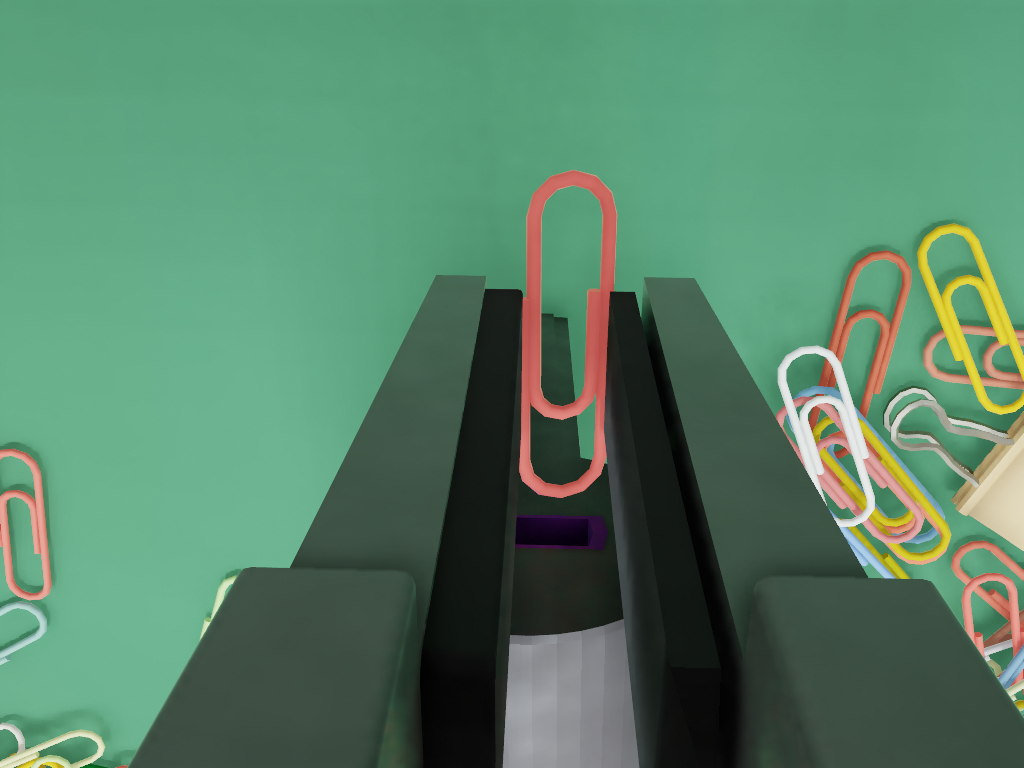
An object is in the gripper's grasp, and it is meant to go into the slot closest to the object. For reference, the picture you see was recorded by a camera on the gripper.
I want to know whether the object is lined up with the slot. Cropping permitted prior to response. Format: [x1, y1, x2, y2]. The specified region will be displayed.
[310, 100, 870, 660]
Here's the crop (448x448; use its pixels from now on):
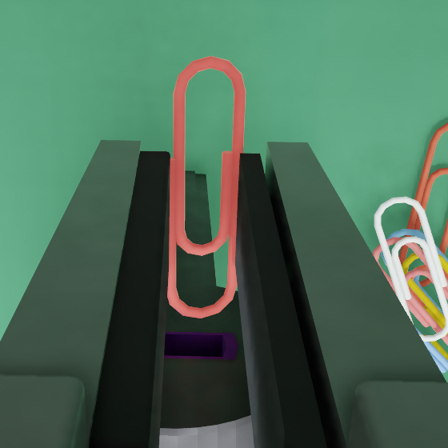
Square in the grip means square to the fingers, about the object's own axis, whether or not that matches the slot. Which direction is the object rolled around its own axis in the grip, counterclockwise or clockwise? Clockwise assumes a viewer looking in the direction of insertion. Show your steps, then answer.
Across its leading end, its midline runs from (174, 320) to (227, 316)
Square in the fingers, that would run from (173, 318) to (228, 318)
So it's rolled about 14° counterclockwise
So: Counterclockwise
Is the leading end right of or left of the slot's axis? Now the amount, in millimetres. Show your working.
Leading end at (201, 318), slot at (174, 344)
Gap along the axis ≈ 3.4 mm
Pushed straight in, it lands at (201, 345)
Its miss has a component of 26.4 px right
Scale that way ≈ 9.19 px/mm
Offset = 26.4 / 9.19 = 2.9 mm
So: Right, 2.9 mm
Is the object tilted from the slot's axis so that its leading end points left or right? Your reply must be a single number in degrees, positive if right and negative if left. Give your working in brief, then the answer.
Leading end at (201, 318)
20 mm back along its center line: (204, 134)
If it were straight, that would be at (202, 140)
The difference has a component of 2.1 px right
At about 10.24 px/mm, that's 2.1 / 10.24 = 0.2 mm
Its back end leans asin(0.2 / 20) = 1° that way, so its leading end points left
So: -1
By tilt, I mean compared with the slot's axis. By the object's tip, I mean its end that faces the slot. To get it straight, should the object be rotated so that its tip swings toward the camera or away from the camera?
Away from the camera
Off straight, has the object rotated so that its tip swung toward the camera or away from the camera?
Toward the camera
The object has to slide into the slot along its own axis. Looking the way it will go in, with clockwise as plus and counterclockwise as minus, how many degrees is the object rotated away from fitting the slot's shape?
-15°
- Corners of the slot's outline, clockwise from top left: (124, 333), (226, 335), (226, 356), (120, 354)
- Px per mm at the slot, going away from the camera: 5.0
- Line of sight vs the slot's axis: 57 degrees
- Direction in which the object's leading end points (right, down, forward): [0.00, 0.95, 0.32]
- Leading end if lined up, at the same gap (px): (174, 317)
